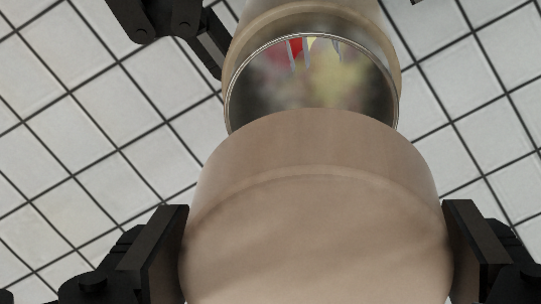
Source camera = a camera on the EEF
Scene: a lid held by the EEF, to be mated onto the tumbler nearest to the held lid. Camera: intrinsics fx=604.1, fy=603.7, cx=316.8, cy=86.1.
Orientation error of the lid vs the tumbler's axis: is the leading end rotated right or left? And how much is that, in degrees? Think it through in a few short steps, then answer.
Leading end at (315, 208)
20 mm back along its center line: (316, 264)
If it were straight, that would be at (316, 258)
The difference has a component of 0.2 px left
At about 4.25 px/mm, that's 0.2 / 4.25 = 0.0 mm
Its back end leans asin(0.0 / 20) = 0° that way
Answer: 0 deg
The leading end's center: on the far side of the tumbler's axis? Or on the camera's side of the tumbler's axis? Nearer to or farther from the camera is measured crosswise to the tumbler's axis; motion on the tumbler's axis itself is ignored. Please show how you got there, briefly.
Leading end at (315, 208), tumbler at (311, 114)
Gap along the axis ≈ 40.0 mm
Pushed straight on, it lands at (315, 135)
Its miss has a component of 20.5 px away from the camera
Scale that way ≈ 2.75 px/mm
Offset = 20.5 / 2.75 = 7.5 mm
Answer: Far side
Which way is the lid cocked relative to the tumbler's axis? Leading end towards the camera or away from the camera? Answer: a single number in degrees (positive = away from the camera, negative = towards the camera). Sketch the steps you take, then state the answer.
If it were straight, the lid would be seen about 35° from end-on
It's seen about 41° from end-on
Its back end leans 41 - 35 = 6° away from the camera, so its leading end points towards the camera
Answer: -6
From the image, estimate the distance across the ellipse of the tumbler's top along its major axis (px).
177 px
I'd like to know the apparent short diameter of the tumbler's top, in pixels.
157 px
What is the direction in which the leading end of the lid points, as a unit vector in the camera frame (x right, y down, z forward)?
[0.00, -0.50, 0.87]
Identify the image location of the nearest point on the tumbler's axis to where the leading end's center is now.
(311, 184)
